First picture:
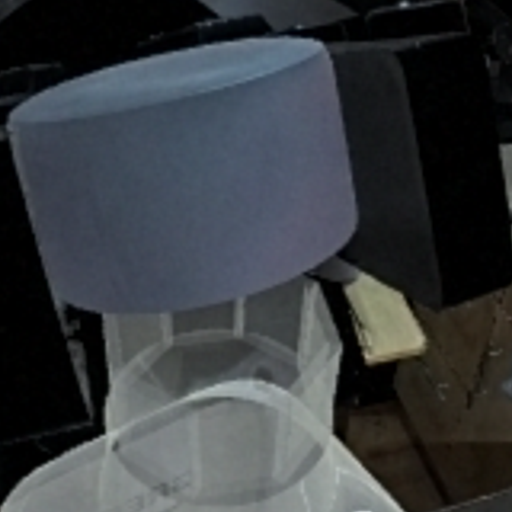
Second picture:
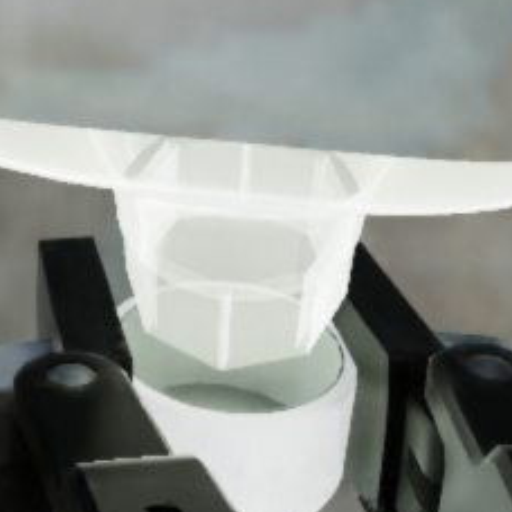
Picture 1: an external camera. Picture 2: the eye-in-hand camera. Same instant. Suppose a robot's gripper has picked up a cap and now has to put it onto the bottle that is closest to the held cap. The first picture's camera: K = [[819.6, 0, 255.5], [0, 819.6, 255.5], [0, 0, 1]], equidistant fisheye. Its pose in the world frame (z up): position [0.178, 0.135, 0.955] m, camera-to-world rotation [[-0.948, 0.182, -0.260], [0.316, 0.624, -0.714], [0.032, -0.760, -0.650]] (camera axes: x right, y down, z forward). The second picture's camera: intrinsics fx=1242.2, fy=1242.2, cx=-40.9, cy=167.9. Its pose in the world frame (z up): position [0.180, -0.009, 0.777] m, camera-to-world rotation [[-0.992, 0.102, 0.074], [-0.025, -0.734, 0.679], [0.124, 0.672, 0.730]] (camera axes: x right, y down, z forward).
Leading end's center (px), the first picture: (202, 241)
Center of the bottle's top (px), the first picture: (219, 325)
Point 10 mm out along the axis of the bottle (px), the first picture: (219, 250)
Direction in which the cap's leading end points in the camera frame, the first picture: [0.19, 0.91, 0.37]
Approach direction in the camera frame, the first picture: [-0.03, 0.76, 0.65]
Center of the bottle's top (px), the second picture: (233, 280)
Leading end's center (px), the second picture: (227, 344)
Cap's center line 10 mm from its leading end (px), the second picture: (221, 412)
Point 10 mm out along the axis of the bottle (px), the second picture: (230, 329)
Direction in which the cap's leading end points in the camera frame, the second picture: [-0.01, -0.90, -0.43]
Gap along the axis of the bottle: 9 mm
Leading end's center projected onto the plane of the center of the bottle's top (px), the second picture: (230, 300)
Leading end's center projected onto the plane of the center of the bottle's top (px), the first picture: (203, 309)
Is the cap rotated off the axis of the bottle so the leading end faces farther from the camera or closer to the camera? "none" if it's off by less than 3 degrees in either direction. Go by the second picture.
Farther
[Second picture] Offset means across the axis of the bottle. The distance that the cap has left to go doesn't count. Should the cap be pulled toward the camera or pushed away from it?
pushed
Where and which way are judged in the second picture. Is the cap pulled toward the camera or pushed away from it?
pulled
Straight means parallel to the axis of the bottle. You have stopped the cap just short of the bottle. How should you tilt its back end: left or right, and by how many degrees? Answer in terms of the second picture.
Right, 2°
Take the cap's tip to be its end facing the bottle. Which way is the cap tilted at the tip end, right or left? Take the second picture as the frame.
Right
